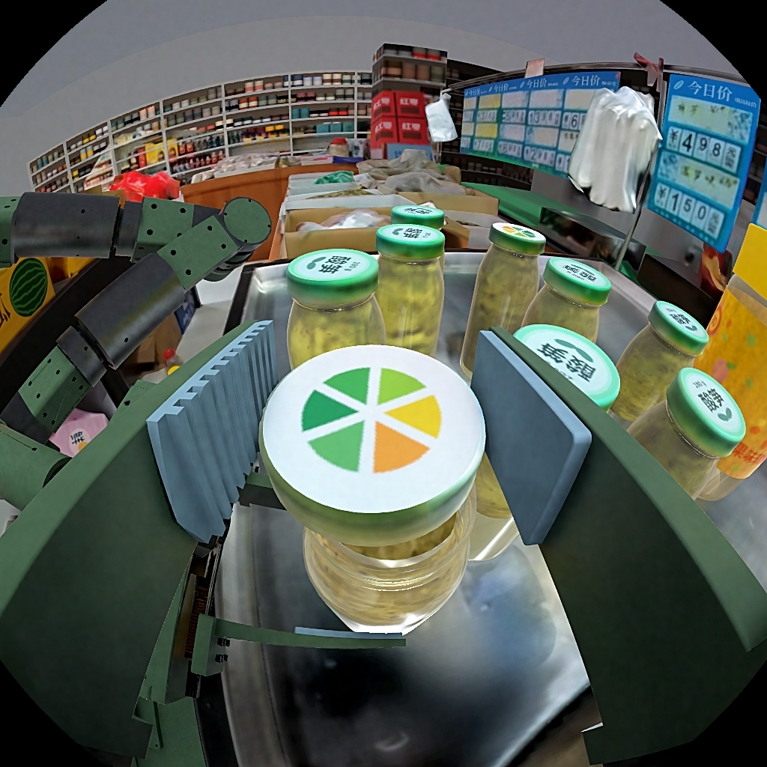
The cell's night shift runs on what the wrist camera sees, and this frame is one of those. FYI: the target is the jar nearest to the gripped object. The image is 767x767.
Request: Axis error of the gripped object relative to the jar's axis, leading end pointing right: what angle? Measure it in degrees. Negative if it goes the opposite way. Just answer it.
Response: +1
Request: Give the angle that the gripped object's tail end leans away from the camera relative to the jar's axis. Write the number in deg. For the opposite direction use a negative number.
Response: 0
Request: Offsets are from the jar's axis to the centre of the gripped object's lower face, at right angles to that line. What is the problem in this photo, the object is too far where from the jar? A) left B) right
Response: A
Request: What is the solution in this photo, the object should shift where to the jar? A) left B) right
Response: B
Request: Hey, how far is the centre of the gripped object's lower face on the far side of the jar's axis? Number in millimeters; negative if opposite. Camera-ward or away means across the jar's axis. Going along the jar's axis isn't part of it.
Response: +7.3
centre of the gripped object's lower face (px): [372, 446]
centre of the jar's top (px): [391, 486]
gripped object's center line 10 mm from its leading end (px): [371, 419]
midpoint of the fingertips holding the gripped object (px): [373, 368]
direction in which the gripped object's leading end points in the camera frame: [-0.01, 0.73, 0.68]
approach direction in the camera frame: [-0.02, 0.74, 0.68]
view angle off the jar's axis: 29°
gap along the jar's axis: 6.8 mm
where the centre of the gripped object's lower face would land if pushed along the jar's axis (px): [372, 461]
